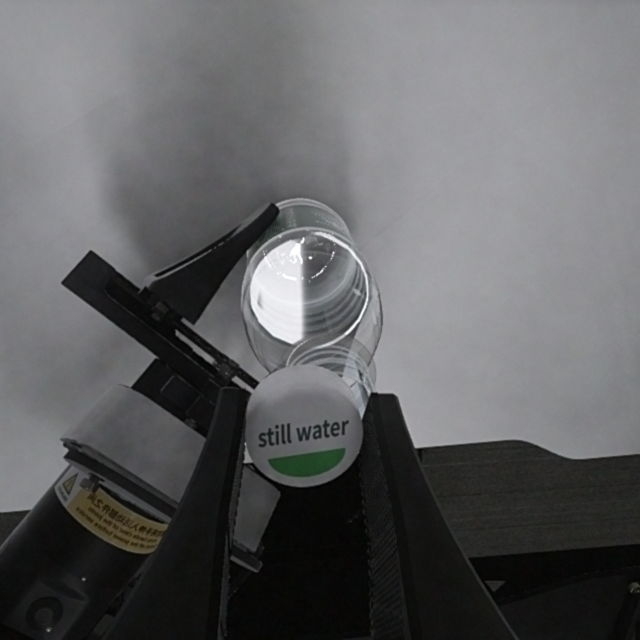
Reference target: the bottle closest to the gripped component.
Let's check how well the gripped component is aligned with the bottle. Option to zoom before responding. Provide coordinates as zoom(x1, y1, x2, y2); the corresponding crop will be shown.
zoom(190, 280, 440, 530)
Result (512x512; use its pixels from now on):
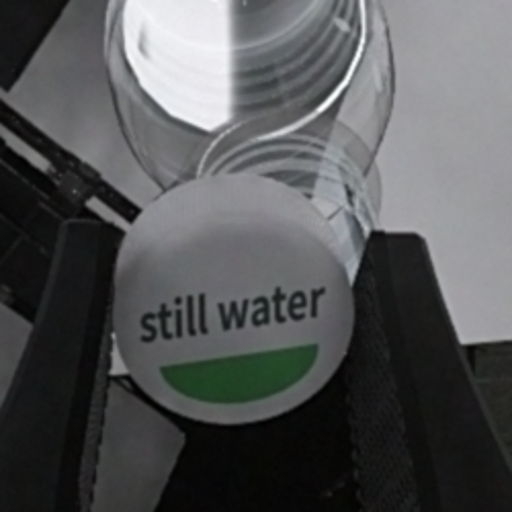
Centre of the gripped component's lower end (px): x=230, y=277
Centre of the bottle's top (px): x=291, y=264
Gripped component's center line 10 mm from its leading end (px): x=234, y=316
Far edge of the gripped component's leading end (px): x=246, y=373
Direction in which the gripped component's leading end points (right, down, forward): [-0.08, -0.32, 0.94]
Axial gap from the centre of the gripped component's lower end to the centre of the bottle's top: 2.0 mm
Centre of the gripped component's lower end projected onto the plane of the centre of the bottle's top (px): x=229, y=269

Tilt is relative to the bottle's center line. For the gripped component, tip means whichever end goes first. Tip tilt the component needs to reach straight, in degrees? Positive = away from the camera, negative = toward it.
-5°

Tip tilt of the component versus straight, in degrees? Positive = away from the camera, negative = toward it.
+5°
